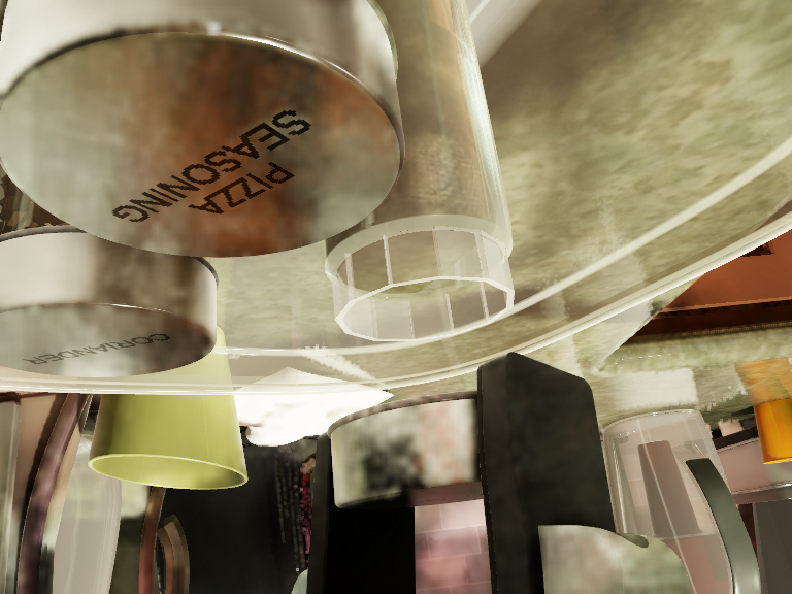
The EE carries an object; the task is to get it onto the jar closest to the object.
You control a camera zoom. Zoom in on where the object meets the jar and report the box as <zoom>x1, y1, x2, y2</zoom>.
<zoom>290, 234, 650, 594</zoom>
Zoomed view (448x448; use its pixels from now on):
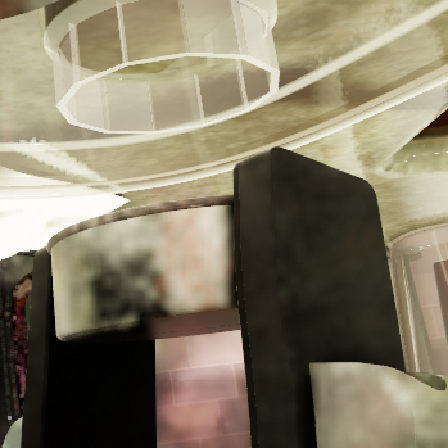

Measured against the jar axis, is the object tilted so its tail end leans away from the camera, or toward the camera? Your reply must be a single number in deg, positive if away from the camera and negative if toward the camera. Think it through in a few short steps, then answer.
If it were straight, the object would be seen about 80° from end-on
It's seen about 79° from end-on
Its tail end leans 80 - 79 = 1° toward the camera, so its leading end points away from the camera
Answer: -1

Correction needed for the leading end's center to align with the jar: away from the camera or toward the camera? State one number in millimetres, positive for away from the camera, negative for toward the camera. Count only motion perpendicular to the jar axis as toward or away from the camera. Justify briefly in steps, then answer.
Leading end at (191, 230), jar at (169, 98)
Gap along the axis ≈ 22.7 mm
Pushed straight on, it lands at (172, 94)
Its miss has a component of 4.2 px toward the camera
Scale that way ≈ 2.04 px/mm
Offset = 4.2 / 2.04 = 2.1 mm
Answer: 2.1

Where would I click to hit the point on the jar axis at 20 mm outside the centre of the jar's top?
(186, 216)

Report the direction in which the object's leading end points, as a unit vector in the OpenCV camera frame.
[-0.10, -0.92, 0.38]

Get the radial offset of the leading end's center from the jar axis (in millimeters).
2.1
